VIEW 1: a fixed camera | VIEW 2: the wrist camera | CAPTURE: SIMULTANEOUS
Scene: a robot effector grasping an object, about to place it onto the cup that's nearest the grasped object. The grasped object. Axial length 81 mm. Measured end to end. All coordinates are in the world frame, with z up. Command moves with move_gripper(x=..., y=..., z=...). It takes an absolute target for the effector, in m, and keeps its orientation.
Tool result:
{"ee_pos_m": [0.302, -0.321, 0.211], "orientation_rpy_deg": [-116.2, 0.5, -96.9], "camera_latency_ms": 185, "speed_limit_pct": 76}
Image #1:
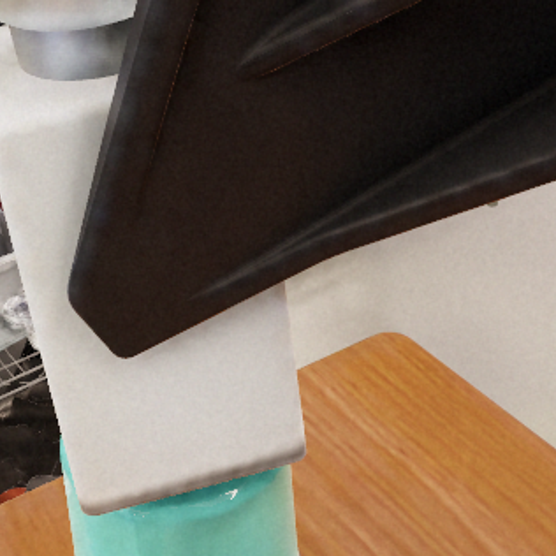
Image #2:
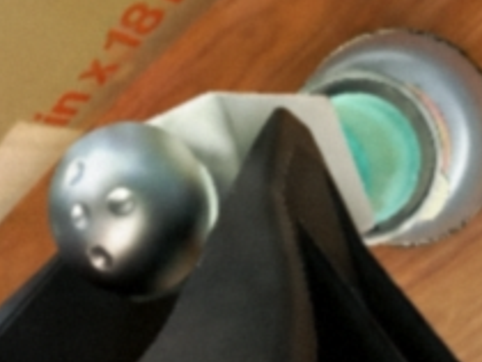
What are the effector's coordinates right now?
[0.302, -0.321, 0.211]

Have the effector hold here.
move_gripper(x=0.302, y=-0.321, z=0.211)
